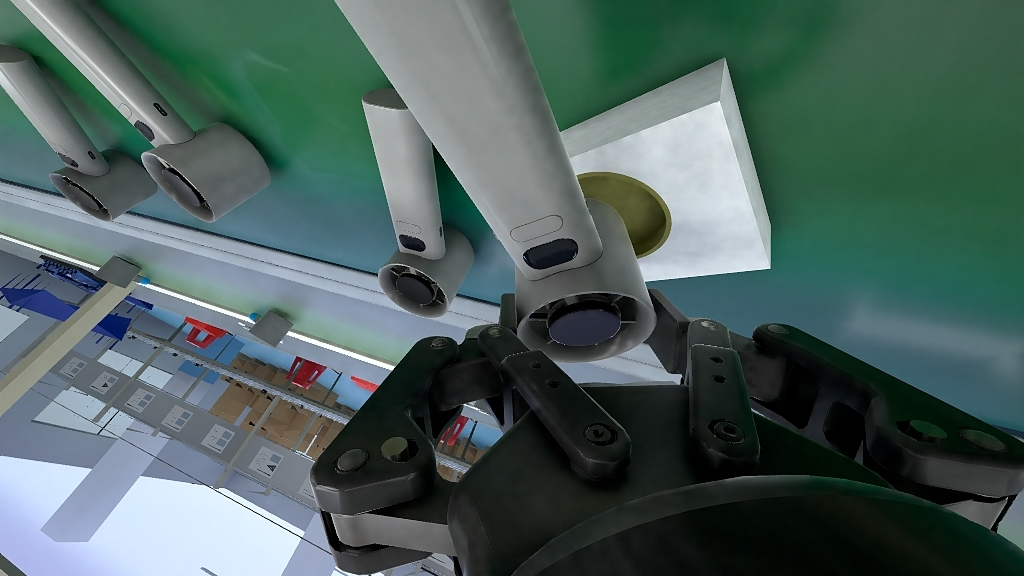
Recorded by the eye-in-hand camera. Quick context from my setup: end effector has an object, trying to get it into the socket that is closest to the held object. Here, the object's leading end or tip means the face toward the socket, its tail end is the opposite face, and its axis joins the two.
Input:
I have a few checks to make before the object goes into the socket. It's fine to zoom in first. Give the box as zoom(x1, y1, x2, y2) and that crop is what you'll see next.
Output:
zoom(480, 120, 740, 380)
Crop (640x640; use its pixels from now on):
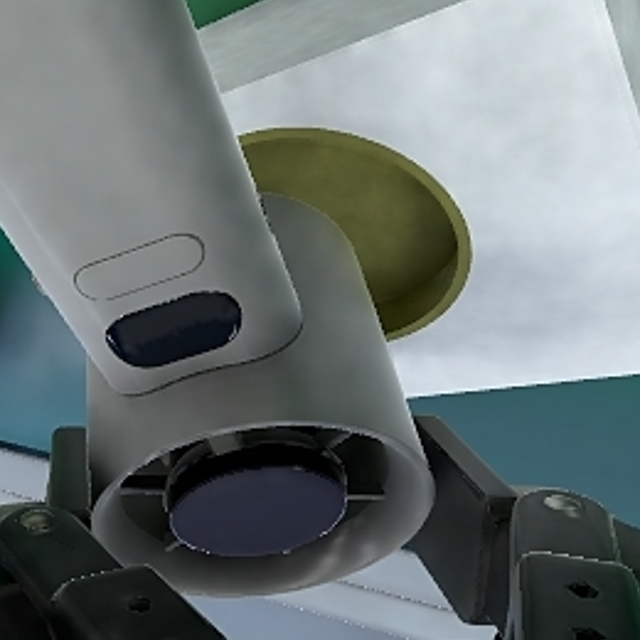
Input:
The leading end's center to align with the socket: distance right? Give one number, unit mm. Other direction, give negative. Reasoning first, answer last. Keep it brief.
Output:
Leading end at [219, 295], socket at [309, 250]
Gap along the axis ≈ 14.8 mm
Pushed straight in, it lands at [238, 243]
Its miss has a component of 69.5 px left
Scale that way ≈ 4.82 px/mm
Offset = 69.5 / 4.82 = 14.4 mm
=> 14.4
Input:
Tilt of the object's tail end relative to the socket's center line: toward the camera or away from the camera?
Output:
Toward
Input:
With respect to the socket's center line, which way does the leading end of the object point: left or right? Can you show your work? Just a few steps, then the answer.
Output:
Leading end at [219, 295]
50 mm back along its center line: [255, 504]
If it were straight, that would be at [144, 503]
The difference has a component of 105.5 px right
At about 5.79 px/mm, that's 105.5 / 5.79 = 18.2 mm
Its tail end leans asin(18.2 / 50) = 21° that way, so its leading end points left
=> Left
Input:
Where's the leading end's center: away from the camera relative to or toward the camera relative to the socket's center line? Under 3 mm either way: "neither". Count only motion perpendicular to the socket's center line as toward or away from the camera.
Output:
Away
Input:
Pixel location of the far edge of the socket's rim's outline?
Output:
[277, 331]
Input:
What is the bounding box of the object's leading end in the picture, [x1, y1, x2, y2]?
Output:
[85, 187, 357, 380]
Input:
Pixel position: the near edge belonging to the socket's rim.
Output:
[350, 144]
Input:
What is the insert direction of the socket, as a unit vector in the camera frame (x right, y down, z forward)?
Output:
[0.34, -0.80, 0.49]
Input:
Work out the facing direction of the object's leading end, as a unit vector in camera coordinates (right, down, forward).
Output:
[-0.03, -0.79, 0.61]
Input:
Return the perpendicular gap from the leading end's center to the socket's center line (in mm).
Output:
15.0 mm
